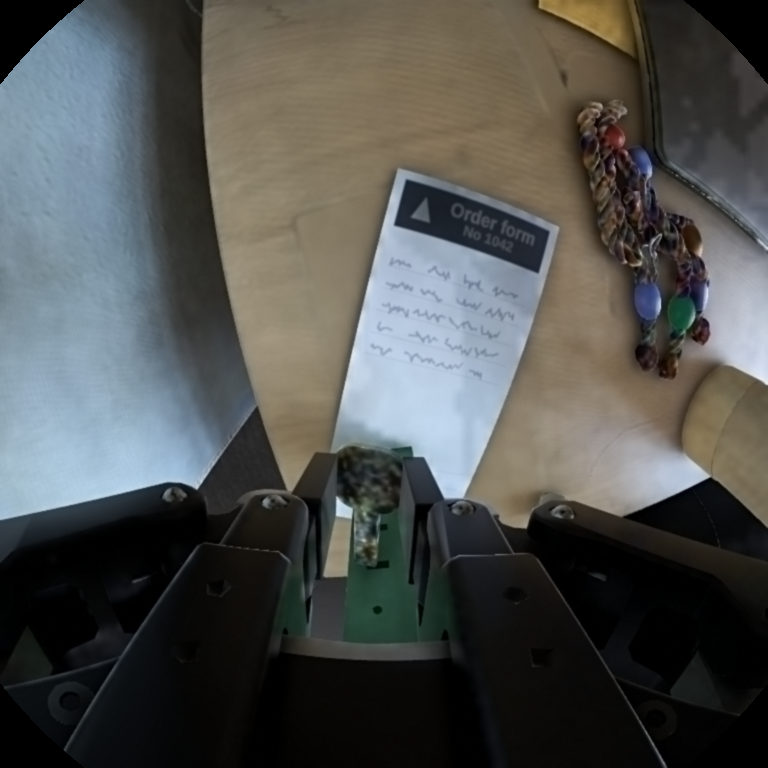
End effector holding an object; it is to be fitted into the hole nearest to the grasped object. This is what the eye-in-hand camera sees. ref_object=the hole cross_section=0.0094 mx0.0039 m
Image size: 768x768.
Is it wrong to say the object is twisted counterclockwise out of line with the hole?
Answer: Yes
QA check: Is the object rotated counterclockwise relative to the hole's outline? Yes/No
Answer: No
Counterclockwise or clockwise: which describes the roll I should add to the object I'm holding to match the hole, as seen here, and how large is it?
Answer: Counterclockwise, 15°.
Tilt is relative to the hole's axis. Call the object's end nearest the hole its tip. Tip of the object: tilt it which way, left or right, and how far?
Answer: 11° to the right
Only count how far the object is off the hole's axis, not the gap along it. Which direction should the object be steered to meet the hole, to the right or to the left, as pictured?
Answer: It should be steered to the right.
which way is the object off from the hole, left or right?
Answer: left
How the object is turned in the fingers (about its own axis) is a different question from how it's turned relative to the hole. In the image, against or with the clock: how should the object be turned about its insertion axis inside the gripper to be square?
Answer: against the clock
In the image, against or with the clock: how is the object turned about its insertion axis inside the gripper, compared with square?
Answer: with the clock
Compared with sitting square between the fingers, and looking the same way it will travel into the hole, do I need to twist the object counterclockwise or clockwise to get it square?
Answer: counterclockwise
